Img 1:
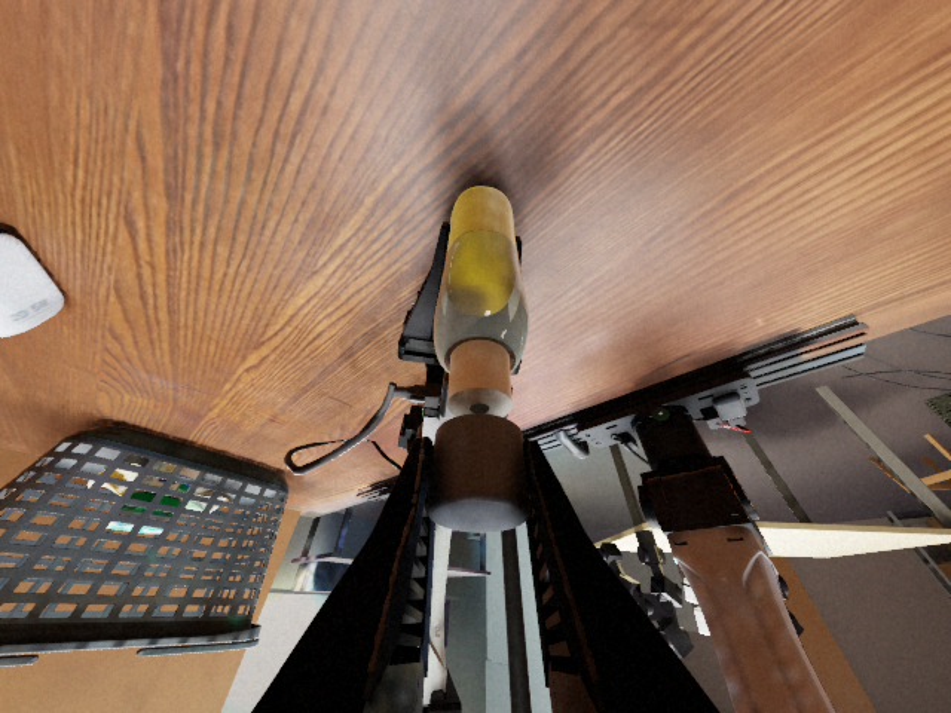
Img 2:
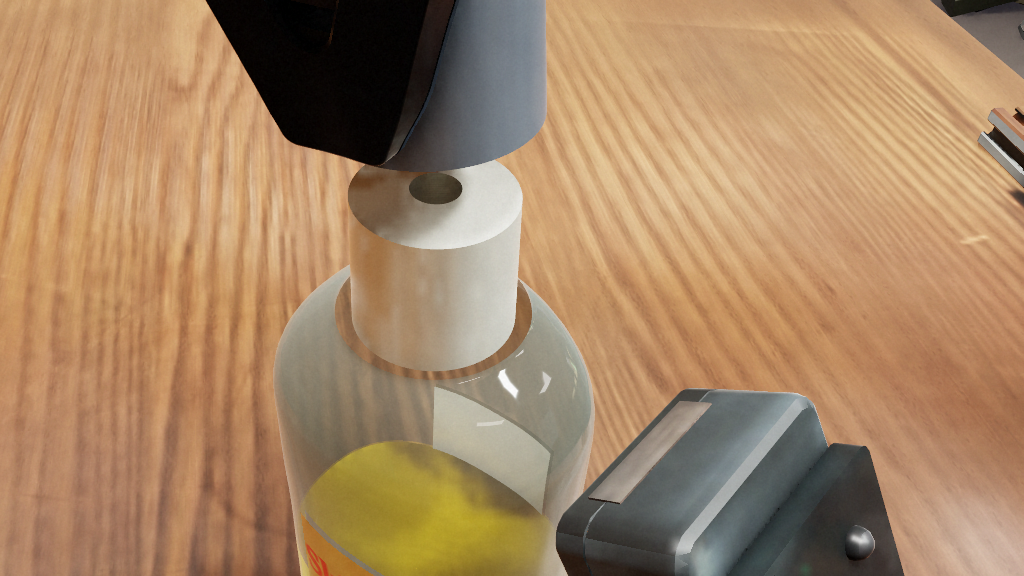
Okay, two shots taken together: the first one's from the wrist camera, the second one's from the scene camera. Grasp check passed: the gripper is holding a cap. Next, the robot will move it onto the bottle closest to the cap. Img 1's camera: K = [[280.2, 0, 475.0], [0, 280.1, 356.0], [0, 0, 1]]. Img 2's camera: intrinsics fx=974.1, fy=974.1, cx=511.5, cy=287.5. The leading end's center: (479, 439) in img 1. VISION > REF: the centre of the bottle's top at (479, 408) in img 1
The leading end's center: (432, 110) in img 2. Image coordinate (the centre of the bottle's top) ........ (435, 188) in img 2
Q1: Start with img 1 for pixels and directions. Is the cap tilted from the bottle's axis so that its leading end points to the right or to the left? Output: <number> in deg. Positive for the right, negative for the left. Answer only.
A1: 0
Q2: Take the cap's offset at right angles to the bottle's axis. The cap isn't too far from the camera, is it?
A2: No, it isn't.
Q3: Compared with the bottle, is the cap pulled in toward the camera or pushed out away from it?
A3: Pulled in
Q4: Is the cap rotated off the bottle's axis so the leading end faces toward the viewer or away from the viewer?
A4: away
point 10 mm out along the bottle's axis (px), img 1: (479, 431)
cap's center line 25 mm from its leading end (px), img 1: (478, 513)
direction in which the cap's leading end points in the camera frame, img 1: [0.01, -0.69, 0.73]
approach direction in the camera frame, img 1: [0.02, -0.75, 0.66]
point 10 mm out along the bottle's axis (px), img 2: (436, 131)
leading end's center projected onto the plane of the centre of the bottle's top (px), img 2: (431, 187)
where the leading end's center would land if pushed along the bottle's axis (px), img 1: (479, 407)
